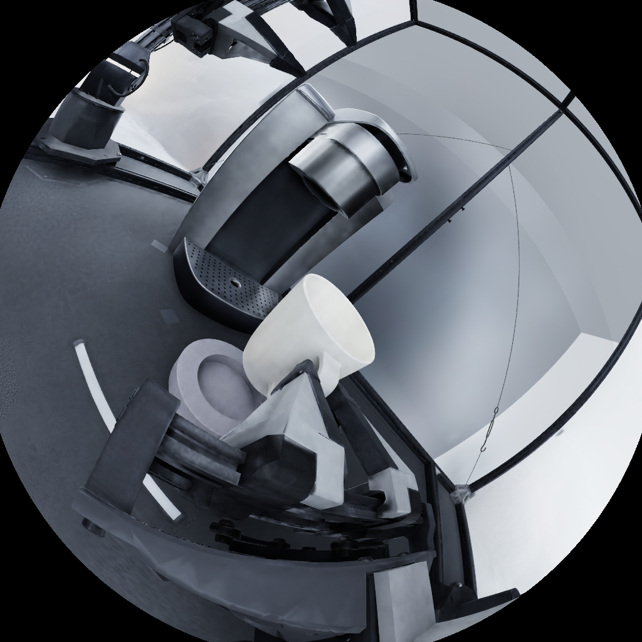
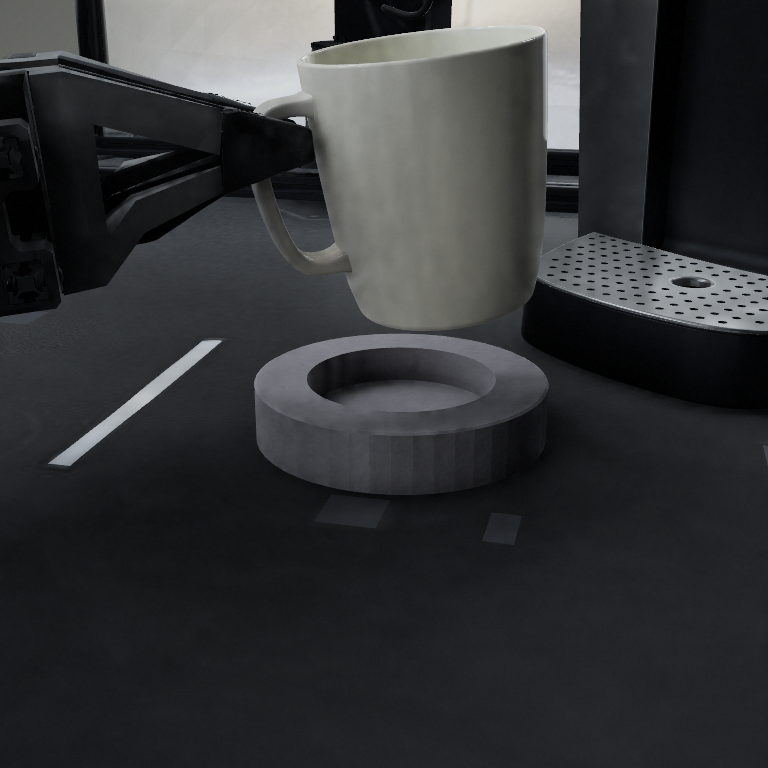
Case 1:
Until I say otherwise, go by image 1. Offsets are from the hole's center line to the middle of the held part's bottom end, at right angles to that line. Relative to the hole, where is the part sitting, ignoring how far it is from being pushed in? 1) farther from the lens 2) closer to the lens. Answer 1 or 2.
1
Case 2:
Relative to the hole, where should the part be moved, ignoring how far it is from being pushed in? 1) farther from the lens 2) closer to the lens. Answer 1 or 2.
2
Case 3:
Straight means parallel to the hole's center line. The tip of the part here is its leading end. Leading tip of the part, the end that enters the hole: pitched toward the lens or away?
Away
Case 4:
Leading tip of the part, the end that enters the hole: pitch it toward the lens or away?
Toward the lens
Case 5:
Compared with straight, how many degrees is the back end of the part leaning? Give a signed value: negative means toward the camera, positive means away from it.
-7°
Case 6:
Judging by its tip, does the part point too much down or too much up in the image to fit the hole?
up
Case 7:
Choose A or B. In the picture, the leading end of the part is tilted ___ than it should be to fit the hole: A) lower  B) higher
B
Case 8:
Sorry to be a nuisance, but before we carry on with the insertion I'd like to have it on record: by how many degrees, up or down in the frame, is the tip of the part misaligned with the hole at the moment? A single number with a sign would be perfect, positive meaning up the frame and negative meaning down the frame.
+4°
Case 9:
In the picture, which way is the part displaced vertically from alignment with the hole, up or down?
Down
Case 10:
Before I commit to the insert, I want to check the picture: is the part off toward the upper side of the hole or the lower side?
It's off toward the lower side in the picture.
